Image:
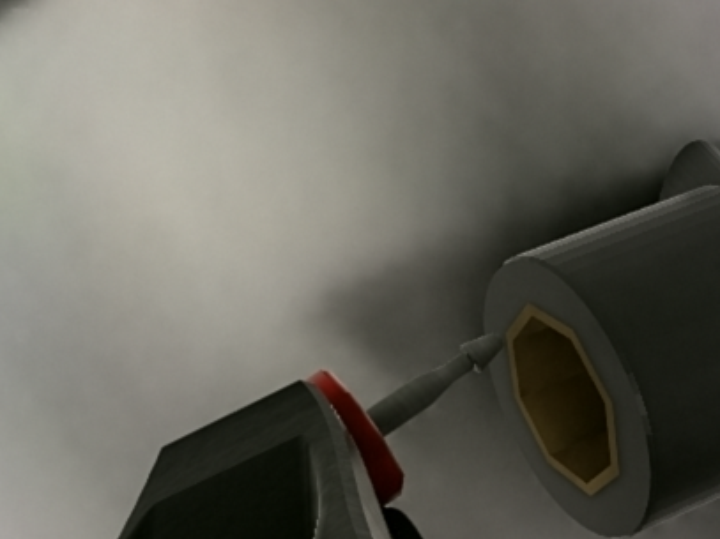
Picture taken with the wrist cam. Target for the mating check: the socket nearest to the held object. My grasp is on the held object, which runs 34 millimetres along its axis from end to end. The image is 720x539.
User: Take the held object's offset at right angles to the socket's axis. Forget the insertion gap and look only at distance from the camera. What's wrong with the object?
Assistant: Too close to the camera.

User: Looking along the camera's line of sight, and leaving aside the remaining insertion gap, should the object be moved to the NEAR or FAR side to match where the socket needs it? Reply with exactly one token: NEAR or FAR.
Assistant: FAR

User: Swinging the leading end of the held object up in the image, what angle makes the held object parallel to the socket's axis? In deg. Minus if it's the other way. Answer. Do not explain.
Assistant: -12.3

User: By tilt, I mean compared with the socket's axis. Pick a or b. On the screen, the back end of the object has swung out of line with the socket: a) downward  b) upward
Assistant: a

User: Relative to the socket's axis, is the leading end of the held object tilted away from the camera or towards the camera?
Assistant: Towards
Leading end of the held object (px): (500, 339)
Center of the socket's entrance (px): (559, 400)
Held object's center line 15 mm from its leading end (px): (398, 407)
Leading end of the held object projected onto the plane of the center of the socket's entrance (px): (542, 322)
